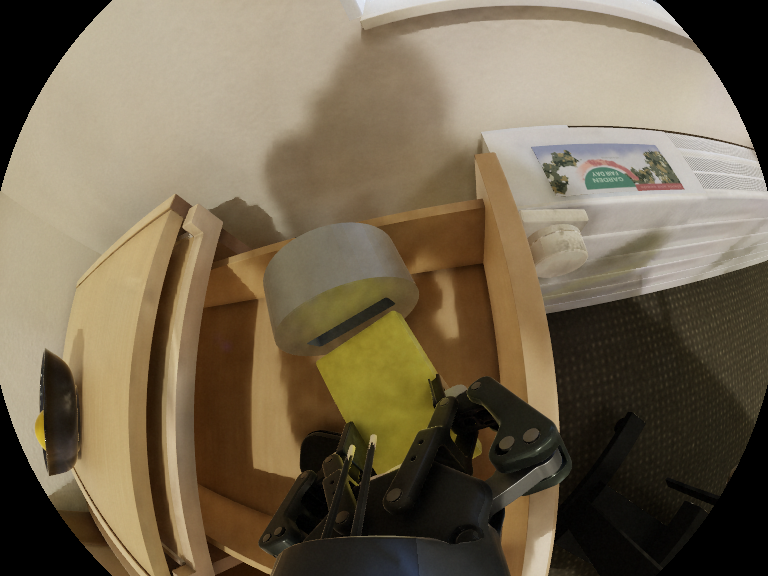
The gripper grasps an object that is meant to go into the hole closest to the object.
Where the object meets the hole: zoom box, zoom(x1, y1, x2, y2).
zoom(180, 240, 440, 500)
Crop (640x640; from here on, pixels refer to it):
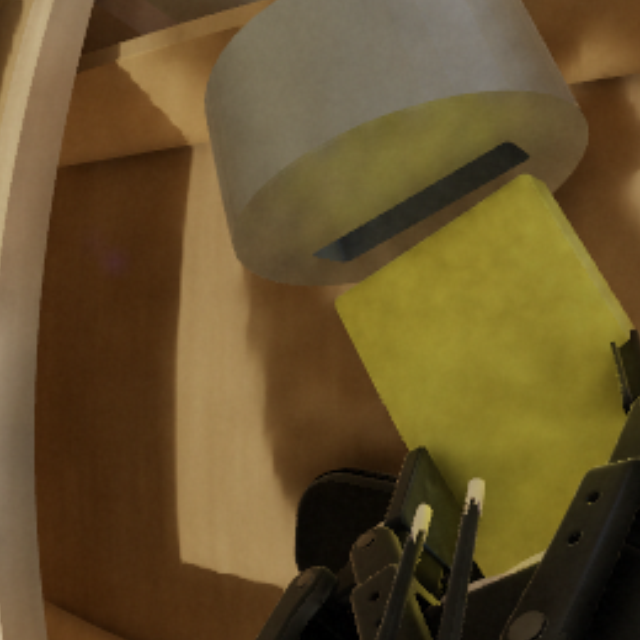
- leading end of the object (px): (434, 240)
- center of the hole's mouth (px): (418, 207)
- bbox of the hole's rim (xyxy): [309, 139, 532, 263]
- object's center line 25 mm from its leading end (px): (475, 314)
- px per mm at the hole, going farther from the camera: 1.3
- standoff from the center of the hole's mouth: 11.5 mm
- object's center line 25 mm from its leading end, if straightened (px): (465, 318)
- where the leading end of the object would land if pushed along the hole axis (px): (421, 206)

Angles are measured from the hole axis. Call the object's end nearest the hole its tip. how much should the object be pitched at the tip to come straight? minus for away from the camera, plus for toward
-5°

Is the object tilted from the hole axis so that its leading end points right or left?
left

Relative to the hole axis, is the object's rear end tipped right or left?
right
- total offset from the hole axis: 0.9 mm
